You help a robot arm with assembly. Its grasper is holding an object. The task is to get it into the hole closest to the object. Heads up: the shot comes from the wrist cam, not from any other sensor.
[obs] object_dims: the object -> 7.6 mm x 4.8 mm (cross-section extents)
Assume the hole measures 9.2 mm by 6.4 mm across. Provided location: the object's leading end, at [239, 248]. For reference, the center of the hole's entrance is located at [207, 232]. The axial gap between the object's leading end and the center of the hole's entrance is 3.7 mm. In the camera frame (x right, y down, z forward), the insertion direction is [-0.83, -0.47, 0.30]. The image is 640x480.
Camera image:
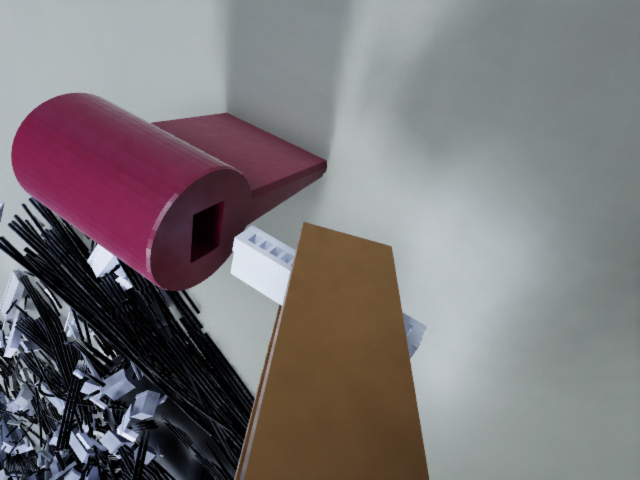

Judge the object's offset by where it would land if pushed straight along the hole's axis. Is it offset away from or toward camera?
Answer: Away
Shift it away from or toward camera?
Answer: Toward
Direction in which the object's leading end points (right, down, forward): [-0.84, -0.47, 0.25]
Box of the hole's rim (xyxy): [190, 200, 224, 263]
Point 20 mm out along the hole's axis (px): [314, 298]
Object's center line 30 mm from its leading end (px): [404, 348]
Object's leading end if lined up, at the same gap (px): [225, 243]
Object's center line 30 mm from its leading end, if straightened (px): [404, 349]
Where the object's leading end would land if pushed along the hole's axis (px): [222, 237]
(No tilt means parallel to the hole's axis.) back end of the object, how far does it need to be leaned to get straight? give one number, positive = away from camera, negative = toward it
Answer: -3°
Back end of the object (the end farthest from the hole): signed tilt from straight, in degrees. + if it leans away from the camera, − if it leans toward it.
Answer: 3°
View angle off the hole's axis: 58°
